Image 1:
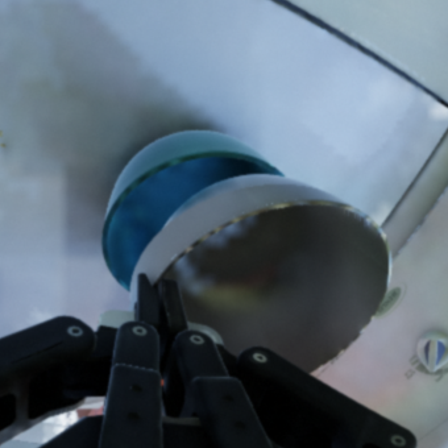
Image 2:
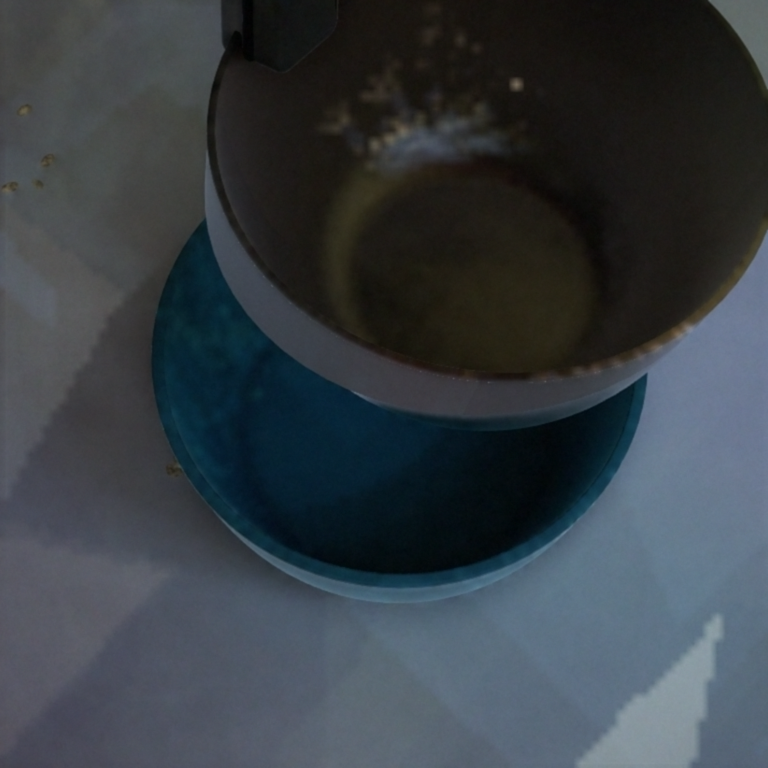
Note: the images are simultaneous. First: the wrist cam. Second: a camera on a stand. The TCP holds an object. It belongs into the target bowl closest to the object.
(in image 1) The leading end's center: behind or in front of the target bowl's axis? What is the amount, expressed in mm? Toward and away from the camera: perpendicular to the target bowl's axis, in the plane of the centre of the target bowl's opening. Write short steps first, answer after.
Image 1: leading end at [235, 238], target bowl at [205, 241]
Image 2: leading end at [468, 283], target bowl at [399, 346]
Let g be the gap along the axis, d the offset away from image 1's camera, and s the offset to the right in image 1
s ≈ 16.0 mm
In image 1 it looks 3.2 mm out along the axis: 0.69 g + 0.72 d - 0.03 s = 3.2
In image 2 it looks 15.0 mm out along the axis: 0.41 g - 0.91 d + 0.04 s = 15.0
Solving: g = 14.8 mm, d = -9.1 mm
Final answer: in front, 9.1 mm
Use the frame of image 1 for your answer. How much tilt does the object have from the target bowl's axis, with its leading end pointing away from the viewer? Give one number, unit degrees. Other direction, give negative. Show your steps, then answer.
Leading end at [235, 238]
50 mm back along its center line: [267, 301]
If it were straight, that would be at [264, 309]
The difference has a component of 5.9 px toward the viewer
At about 1.27 px/mm, that's 5.9 / 1.27 = 4.6 mm
Its rear end leans asin(4.6 / 50) = 5° that way, so its leading end points away from the viewer
Final answer: 5
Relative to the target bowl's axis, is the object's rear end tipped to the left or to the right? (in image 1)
right
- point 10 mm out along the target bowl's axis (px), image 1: [209, 253]
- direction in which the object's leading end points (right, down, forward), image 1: [-0.27, -0.39, 0.88]
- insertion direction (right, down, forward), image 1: [-0.25, -0.49, 0.84]
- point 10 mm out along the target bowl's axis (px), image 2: [400, 329]
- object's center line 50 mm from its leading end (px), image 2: [489, 157]
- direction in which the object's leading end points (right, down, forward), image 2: [-0.05, 0.47, 0.88]
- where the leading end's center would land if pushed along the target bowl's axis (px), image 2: [466, 310]
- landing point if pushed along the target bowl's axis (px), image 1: [228, 220]
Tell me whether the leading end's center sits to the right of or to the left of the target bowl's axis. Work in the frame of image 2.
right
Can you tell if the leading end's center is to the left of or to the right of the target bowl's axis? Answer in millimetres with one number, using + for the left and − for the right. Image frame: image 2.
-15.2
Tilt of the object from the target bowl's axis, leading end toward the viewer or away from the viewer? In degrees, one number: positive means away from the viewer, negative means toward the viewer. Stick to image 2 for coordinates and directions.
-6
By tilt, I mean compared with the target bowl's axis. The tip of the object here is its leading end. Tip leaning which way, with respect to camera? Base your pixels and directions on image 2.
Toward the camera.
